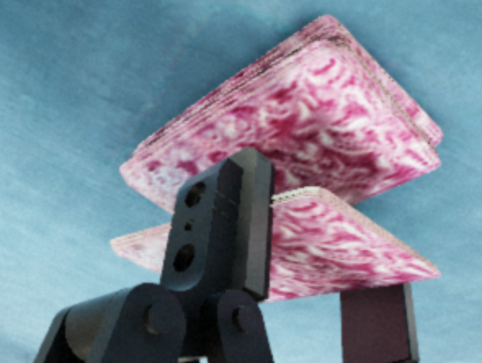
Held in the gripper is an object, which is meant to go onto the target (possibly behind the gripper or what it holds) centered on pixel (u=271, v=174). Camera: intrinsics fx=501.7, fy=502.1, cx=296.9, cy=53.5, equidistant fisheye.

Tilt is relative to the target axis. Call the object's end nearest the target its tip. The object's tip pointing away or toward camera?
toward
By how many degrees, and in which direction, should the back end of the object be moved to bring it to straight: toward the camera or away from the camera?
11°, toward the camera
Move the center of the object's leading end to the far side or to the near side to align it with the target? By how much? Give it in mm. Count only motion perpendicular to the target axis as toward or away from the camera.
near side, 8.5 mm
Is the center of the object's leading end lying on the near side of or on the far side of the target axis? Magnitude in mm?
far side, 8.5 mm
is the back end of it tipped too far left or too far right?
left
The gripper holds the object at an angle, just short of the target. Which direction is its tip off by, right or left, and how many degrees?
Right, 6 degrees
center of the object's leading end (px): (267, 257)
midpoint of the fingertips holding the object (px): (312, 229)
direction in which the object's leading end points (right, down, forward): [0.13, -0.72, 0.69]
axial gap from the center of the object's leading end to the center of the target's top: 25.2 mm
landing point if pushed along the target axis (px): (271, 191)
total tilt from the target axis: 13 degrees
